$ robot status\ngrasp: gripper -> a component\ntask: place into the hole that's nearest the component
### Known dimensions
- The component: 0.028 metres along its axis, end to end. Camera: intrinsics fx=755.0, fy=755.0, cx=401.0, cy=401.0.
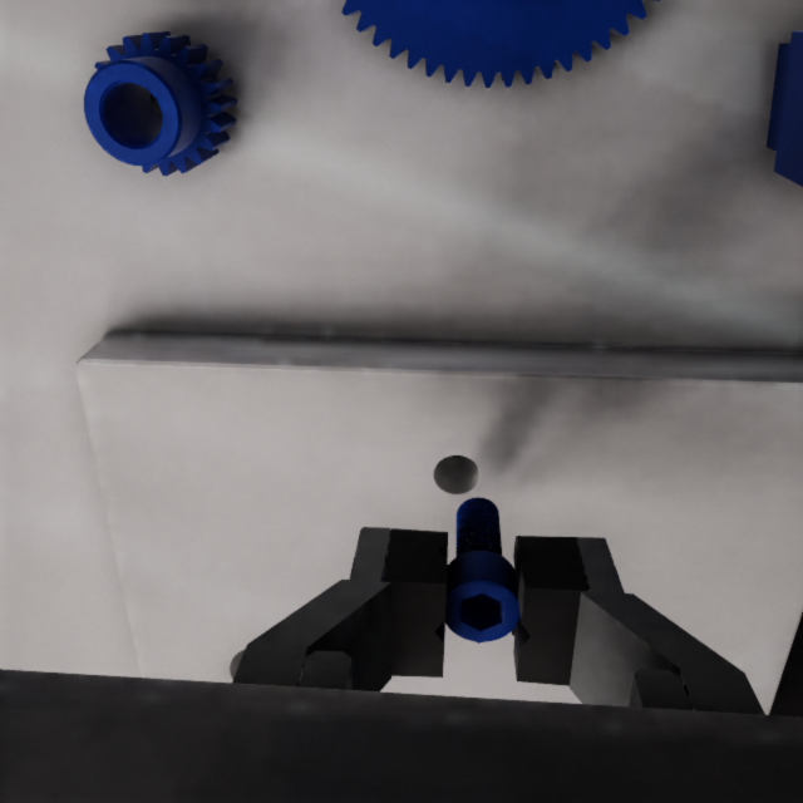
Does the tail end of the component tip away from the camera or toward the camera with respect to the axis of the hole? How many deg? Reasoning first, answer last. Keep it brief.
If it were straight, the component would be seen about 36° from end-on
It's seen about 33° from end-on
Its tail end leans 36 - 33 = 3° toward the camera, so its leading end points away from the camera
So: toward, 3°

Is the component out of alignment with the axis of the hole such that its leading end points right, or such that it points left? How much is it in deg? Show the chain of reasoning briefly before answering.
Leading end at (477, 513)
20 mm back along its center line: (480, 579)
If it were straight, that would be at (479, 583)
The difference has a component of 0.3 px right
At about 5.97 px/mm, that's 0.3 / 5.97 = 0.1 mm
Its tail end leans asin(0.1 / 20) = 0° that way
So: 0°

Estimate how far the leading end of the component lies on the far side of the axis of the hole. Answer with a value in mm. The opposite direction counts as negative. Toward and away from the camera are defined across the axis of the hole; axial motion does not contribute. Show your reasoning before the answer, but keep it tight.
Leading end at (477, 513), hole at (456, 475)
Gap along the axis ≈ 8.4 mm
Pushed straight in, it lands at (476, 489)
Its miss has a component of 14.1 px away from the camera
Scale that way ≈ 4.17 px/mm
Offset = 14.1 / 4.17 = 3.4 mm
So: 3.4

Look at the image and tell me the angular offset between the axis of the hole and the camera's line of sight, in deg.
33°

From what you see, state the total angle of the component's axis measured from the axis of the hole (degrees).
3°
